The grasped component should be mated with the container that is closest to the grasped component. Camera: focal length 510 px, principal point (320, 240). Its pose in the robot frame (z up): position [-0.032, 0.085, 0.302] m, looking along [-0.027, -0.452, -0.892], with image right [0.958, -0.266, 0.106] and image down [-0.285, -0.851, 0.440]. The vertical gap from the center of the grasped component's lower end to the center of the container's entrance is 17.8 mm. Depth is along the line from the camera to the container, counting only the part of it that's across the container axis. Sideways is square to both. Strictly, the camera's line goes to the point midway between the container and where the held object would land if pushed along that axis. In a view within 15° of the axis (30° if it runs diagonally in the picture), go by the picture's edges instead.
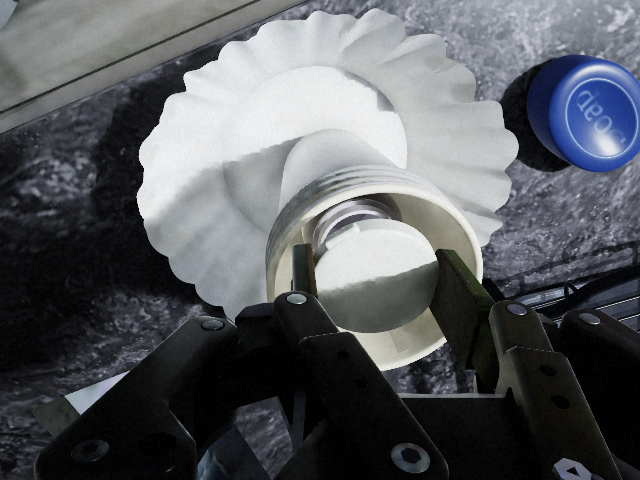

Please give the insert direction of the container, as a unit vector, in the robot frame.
[0.00, 0.00, -1.00]

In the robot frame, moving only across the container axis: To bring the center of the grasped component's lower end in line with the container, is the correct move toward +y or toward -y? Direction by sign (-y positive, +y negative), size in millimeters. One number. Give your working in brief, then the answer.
Move to the right ≈ -0.5 mm, along [1.00, 0.10, 0.00]
Move further from the camera ≈ 18.6 mm, along [0.10, -1.00, 0.00]
y: -0.5 × 0.1 + 18.6 × -1.0 = -18.7 mm
Answer: 18.7

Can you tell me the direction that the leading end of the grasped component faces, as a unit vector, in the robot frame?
[0.08, 0.11, -0.99]

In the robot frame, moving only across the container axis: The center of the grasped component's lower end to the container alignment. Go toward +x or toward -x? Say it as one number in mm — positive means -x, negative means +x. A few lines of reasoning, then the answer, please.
Move to the right ≈ -0.5 mm, along [1.00, 0.10, 0.00]
Move further from the camera ≈ 18.6 mm, along [0.10, -1.00, 0.00]
x: -0.5 × 1.0 + 18.6 × 0.1 = 1.4 mm
Answer: -1.4

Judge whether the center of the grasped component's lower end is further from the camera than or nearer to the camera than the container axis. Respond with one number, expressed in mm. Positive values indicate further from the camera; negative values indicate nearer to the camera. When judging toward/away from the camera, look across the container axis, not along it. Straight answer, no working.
-18.6

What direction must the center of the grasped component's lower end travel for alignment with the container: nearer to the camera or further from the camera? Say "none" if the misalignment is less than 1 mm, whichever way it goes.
further

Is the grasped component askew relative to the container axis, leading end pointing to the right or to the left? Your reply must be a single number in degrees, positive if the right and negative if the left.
5

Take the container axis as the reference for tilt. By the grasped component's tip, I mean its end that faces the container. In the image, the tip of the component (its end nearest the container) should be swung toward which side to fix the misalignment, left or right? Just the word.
left

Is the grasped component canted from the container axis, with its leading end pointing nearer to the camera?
yes
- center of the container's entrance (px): (377, 288)
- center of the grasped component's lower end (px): (372, 272)
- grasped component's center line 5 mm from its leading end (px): (374, 281)
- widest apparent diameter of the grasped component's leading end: 127 px
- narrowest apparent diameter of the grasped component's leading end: 100 px
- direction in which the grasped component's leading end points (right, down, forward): [-0.06, -0.55, 0.83]
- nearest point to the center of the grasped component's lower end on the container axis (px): (387, 313)
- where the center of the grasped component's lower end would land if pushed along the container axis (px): (363, 248)
